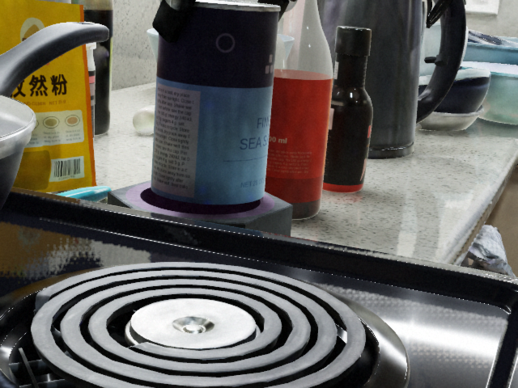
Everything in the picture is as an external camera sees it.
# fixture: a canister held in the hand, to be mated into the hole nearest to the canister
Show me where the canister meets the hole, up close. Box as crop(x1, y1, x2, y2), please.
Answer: crop(30, 0, 310, 280)
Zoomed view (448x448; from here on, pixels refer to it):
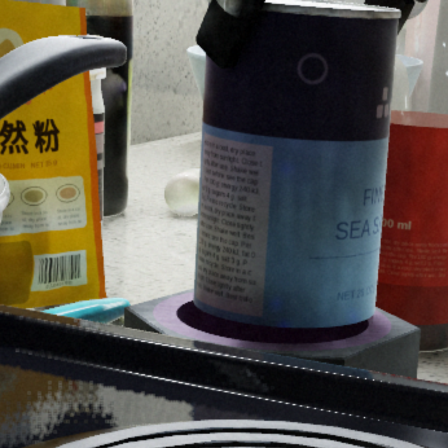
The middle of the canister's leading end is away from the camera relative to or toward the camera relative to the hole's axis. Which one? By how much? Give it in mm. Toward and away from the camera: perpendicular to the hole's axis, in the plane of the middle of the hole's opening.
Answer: Hard to tell from this view: probably between 5 mm toward and 5 mm away. I'd look again from closer, or from another side.
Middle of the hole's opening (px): (273, 317)
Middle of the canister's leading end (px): (284, 304)
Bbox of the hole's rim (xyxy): [176, 293, 368, 343]
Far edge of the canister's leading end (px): (285, 284)
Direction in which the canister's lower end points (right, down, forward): [-0.07, 0.97, 0.24]
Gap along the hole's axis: 6 mm
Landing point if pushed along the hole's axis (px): (283, 316)
